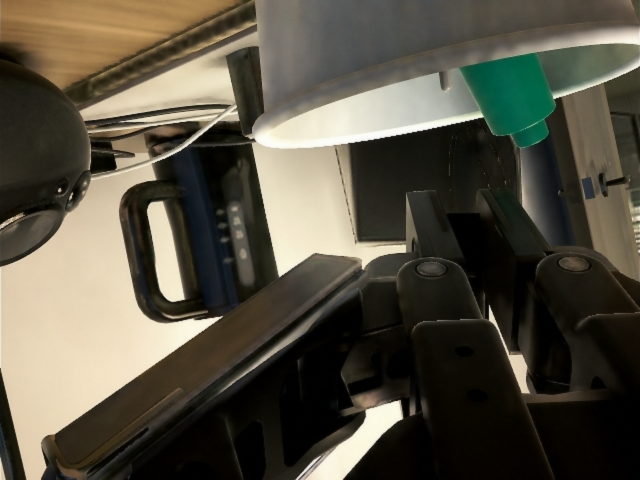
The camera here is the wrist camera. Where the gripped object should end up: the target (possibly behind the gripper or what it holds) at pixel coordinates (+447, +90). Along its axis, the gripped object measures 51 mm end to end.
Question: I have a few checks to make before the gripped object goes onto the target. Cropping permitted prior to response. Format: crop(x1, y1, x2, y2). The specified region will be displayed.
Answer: crop(360, 40, 560, 240)
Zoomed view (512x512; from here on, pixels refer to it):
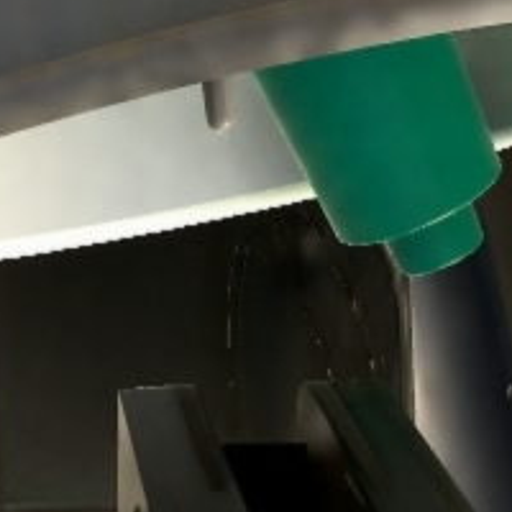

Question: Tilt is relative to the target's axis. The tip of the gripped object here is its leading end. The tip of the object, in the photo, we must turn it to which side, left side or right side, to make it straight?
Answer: left

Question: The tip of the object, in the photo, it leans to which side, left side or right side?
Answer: right

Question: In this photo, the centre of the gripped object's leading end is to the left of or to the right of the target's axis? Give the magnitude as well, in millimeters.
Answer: 3.9 mm left

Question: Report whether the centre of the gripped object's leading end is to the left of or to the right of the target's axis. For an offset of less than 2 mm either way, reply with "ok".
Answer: Left
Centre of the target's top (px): (223, 129)
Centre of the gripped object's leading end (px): (245, 443)
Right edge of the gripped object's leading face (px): (315, 441)
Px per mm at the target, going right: 11.4
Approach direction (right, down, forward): [-0.21, -0.98, -0.02]
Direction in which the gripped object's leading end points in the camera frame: [-0.04, -1.00, -0.05]
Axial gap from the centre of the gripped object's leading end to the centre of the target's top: 28.0 mm
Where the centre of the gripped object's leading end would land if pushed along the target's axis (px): (180, 139)
